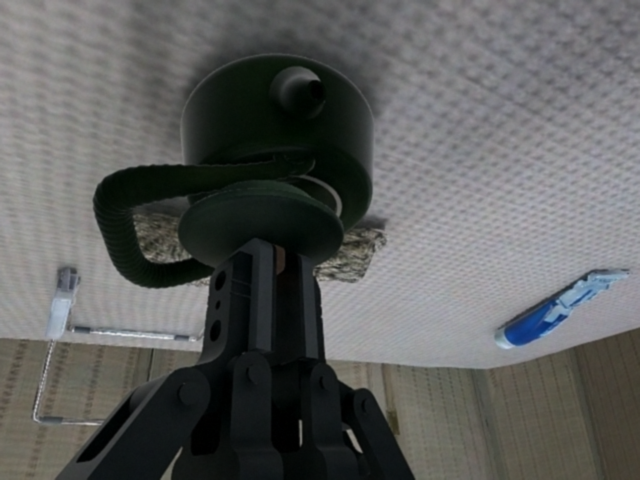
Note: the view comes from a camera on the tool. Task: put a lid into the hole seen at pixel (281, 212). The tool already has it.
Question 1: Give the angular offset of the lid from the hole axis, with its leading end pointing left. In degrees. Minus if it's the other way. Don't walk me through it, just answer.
-1.0
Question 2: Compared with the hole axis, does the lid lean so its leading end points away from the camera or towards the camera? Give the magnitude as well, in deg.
1.3° towards
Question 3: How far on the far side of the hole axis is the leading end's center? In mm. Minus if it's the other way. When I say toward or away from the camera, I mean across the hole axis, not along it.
-25.2
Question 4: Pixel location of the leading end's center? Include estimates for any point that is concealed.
(263, 212)
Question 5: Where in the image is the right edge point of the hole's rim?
(337, 211)
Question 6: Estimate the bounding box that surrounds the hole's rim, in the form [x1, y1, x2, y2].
[225, 176, 337, 240]
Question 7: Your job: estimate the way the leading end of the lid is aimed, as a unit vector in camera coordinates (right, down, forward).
[-0.05, -0.87, 0.48]
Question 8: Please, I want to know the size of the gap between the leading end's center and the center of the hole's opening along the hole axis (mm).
17.7
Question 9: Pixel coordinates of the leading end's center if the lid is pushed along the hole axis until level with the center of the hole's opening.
(263, 177)
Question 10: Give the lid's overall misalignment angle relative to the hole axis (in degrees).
1.7
